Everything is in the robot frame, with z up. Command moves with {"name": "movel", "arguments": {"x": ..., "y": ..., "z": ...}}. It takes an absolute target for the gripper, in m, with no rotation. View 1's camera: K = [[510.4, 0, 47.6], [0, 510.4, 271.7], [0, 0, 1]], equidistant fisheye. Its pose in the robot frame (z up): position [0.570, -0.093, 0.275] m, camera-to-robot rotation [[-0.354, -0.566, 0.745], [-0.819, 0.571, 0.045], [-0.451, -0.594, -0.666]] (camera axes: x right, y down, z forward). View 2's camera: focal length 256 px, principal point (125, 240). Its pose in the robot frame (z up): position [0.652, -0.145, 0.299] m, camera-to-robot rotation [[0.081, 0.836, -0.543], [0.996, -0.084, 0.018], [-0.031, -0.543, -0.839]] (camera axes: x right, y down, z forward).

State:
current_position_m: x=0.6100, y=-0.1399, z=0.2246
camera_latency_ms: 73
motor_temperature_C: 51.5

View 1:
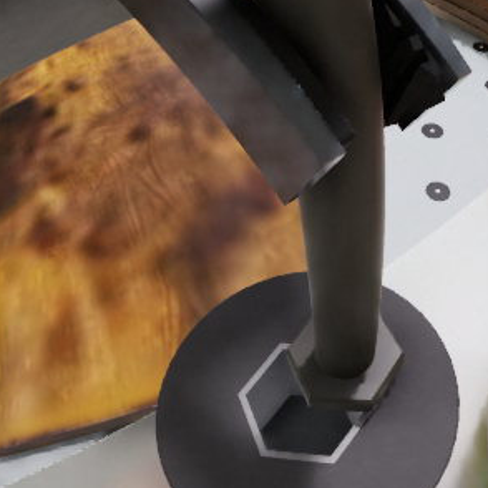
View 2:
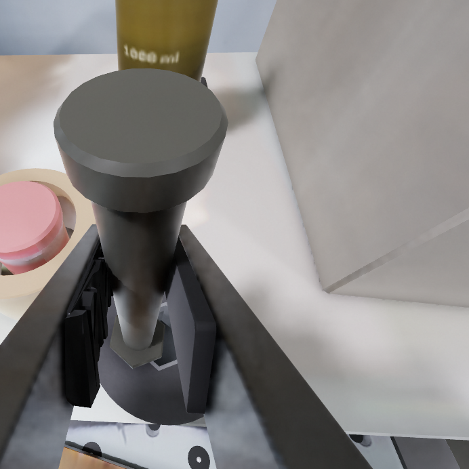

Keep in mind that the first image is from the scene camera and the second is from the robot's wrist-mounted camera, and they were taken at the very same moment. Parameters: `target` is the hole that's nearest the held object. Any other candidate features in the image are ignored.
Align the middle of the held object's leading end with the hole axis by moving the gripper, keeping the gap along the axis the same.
{"name": "movel", "arguments": {"x": 0.6091, "y": -0.1248, "z": 0.2246}}
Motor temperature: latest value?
51.5 C
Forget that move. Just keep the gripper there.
{"name": "movel", "arguments": {"x": 0.6100, "y": -0.1399, "z": 0.2246}}
